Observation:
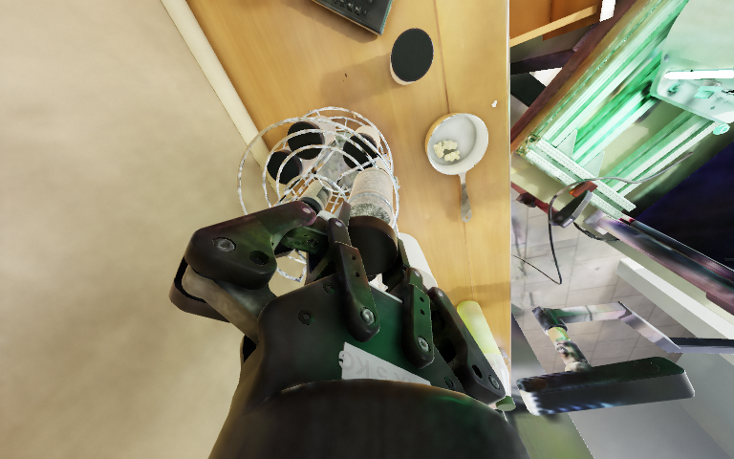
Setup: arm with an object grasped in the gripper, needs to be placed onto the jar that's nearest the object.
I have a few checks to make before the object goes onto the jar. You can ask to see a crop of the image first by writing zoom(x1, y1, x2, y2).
zoom(310, 170, 420, 280)
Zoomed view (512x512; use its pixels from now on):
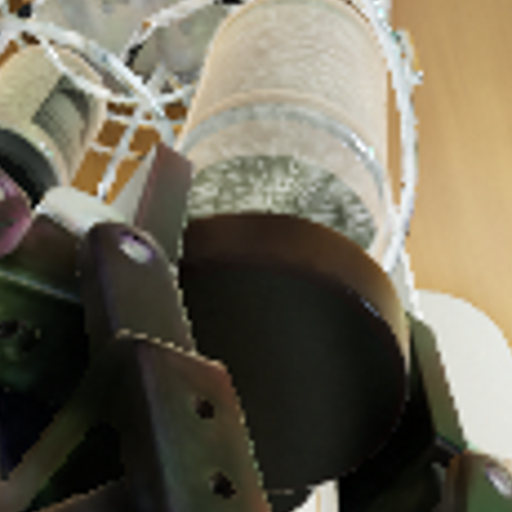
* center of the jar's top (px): (273, 217)
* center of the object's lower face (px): (261, 333)
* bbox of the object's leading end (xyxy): [118, 209, 406, 438]
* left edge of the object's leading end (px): (118, 310)
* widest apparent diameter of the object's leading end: 290 px
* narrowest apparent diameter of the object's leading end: 227 px
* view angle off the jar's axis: 29 deg
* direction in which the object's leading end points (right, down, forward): [0.09, -0.57, 0.82]
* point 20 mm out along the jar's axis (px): (264, 275)
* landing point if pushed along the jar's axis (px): (278, 219)
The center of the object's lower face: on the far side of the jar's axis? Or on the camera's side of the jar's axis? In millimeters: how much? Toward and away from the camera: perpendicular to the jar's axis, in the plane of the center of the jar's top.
far side, 0.2 mm
